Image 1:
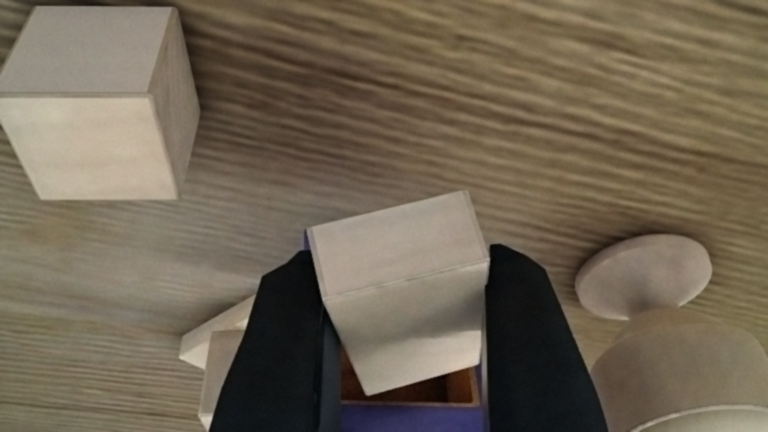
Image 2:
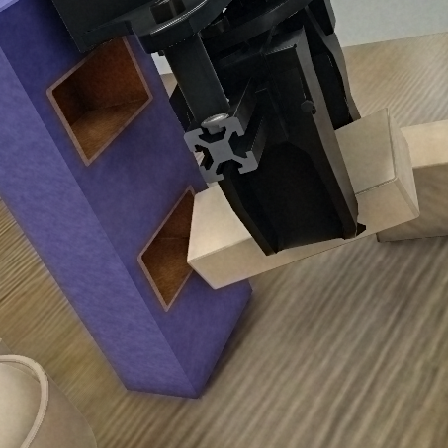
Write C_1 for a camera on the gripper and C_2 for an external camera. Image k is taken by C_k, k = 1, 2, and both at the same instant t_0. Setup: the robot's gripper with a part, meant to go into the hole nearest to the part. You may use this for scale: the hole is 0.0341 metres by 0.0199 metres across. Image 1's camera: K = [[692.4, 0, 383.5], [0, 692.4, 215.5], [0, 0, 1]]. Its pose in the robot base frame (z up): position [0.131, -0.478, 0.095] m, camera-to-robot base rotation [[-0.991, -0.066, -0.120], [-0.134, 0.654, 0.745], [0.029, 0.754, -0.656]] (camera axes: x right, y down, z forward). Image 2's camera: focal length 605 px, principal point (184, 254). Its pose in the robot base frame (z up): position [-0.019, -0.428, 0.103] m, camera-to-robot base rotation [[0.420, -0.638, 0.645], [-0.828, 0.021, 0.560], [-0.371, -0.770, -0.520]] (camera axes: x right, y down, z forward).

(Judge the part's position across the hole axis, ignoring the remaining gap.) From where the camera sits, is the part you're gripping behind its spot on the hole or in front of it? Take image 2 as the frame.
In front
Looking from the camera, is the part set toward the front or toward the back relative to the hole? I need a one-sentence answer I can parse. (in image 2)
It is set toward the front.
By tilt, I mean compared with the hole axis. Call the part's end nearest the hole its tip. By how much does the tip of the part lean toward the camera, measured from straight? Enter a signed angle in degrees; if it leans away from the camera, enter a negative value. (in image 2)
3°
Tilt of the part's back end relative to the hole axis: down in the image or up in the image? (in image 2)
up
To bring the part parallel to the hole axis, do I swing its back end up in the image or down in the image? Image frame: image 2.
down
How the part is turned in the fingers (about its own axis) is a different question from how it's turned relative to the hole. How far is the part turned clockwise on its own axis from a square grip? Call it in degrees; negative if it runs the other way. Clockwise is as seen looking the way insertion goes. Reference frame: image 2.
-14
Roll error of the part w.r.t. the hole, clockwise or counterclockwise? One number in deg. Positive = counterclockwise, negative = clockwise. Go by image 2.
12
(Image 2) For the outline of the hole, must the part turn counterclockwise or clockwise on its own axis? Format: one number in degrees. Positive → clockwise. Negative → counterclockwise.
12
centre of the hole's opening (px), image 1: (403, 365)
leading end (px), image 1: (414, 353)
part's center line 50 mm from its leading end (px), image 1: (401, 268)
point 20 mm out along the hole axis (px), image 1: (416, 323)
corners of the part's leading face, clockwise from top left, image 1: (351, 341), (462, 311), (480, 365), (364, 397)
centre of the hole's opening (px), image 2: (179, 245)
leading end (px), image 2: (203, 241)
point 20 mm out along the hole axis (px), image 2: (235, 243)
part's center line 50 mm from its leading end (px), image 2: (363, 175)
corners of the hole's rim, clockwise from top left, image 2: (190, 188), (211, 236), (167, 307), (140, 256)
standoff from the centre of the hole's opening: 0.010 m
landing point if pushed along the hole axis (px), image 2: (175, 242)
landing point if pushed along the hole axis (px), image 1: (407, 373)
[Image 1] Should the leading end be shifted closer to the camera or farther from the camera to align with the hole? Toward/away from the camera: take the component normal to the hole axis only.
farther
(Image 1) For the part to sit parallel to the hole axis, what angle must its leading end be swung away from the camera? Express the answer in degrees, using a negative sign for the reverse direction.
-16
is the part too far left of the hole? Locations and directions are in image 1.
no
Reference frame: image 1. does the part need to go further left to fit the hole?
yes
